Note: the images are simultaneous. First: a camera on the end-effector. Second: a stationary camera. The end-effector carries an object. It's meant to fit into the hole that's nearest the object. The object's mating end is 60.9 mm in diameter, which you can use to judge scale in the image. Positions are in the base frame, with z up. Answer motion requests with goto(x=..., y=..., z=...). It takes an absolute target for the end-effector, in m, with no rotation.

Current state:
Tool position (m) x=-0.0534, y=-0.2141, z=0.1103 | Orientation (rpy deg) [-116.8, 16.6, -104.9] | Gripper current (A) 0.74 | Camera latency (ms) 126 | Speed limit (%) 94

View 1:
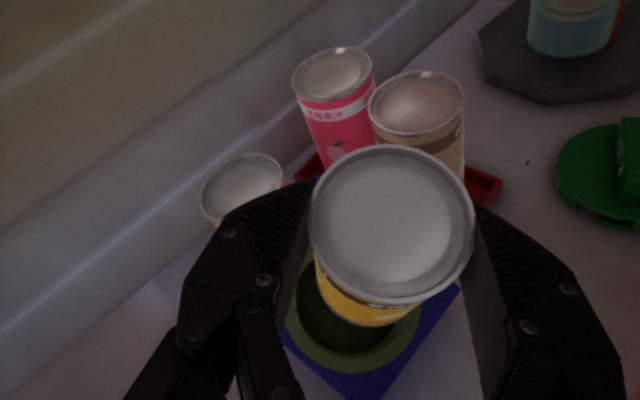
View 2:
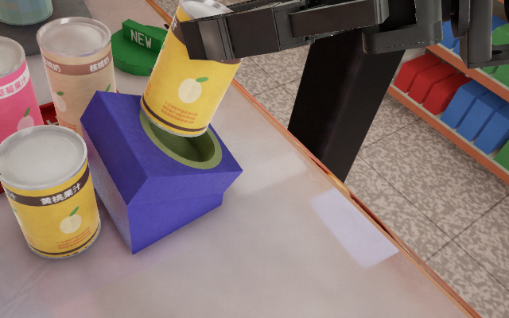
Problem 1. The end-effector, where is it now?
x=-0.0534, y=-0.2141, z=0.1103
